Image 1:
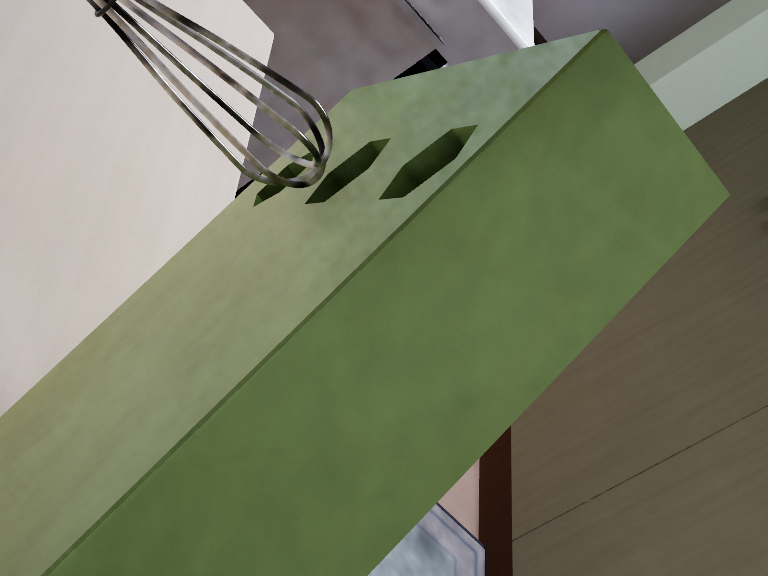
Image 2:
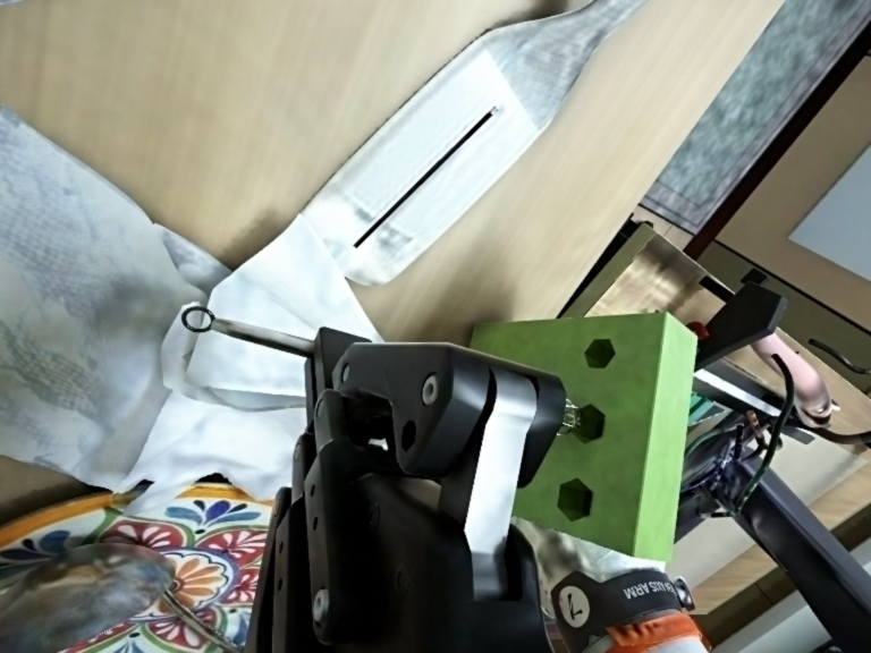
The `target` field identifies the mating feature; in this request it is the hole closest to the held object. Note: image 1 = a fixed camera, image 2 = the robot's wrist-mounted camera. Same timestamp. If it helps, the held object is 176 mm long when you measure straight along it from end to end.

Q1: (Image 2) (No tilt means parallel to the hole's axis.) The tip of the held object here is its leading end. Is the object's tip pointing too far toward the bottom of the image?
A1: No
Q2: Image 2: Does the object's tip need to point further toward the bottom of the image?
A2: Yes
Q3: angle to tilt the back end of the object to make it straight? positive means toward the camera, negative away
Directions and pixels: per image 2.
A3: +10°
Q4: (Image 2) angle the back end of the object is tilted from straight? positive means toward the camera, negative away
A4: -10°
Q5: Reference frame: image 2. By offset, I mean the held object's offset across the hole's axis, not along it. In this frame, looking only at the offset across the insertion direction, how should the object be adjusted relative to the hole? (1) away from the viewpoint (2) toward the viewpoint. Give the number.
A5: 2
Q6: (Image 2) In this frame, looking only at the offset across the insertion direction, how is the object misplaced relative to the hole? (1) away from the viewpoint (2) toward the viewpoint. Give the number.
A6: 1
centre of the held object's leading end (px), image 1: (323, 173)
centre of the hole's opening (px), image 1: (347, 171)
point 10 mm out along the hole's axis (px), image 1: (312, 128)
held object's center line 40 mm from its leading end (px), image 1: (149, 27)
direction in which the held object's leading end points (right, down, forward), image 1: [0.72, 0.58, 0.38]
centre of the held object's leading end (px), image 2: (578, 420)
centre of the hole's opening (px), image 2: (587, 423)
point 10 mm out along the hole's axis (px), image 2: (575, 418)
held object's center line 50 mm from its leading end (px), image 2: (494, 398)
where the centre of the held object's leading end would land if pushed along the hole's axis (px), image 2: (581, 421)
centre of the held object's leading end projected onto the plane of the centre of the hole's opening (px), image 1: (332, 184)
